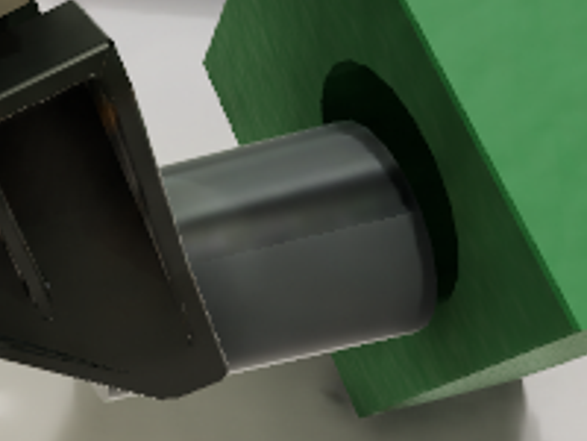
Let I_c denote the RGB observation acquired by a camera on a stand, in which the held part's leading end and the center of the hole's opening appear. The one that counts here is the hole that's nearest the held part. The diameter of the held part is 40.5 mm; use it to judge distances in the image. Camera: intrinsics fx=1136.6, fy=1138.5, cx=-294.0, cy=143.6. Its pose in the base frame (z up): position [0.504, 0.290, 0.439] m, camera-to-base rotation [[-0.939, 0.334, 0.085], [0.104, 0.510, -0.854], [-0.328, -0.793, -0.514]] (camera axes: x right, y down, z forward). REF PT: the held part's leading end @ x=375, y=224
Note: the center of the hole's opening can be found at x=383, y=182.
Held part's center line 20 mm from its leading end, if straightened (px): x=266, y=254
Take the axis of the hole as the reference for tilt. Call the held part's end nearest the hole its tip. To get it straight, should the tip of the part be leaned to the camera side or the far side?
Lean it 2° to the camera side.
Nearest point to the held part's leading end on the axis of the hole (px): x=374, y=184
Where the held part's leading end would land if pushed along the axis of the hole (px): x=383, y=222
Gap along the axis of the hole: 1.6 mm
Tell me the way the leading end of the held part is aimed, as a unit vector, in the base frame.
[-1.00, 0.08, -0.05]
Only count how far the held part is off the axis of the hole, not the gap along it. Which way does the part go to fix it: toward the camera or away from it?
Toward the camera, 7.0 mm.
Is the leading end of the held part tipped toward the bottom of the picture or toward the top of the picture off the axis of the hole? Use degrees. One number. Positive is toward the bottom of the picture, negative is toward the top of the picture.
2
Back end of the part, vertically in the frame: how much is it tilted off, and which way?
2°, up
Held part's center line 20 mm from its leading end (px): x=266, y=250
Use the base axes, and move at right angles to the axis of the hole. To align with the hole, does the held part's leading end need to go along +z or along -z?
+z
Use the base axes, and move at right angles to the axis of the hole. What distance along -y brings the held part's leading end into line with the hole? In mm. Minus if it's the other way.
-0.3
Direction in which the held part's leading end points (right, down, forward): [0.96, -0.25, -0.13]
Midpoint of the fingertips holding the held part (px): x=116, y=335
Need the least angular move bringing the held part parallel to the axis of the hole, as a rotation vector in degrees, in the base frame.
[0, 3, 0]
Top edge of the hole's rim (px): x=335, y=62
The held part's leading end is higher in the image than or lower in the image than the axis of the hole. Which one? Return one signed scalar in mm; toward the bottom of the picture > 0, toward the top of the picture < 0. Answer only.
7.0
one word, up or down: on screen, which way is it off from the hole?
down
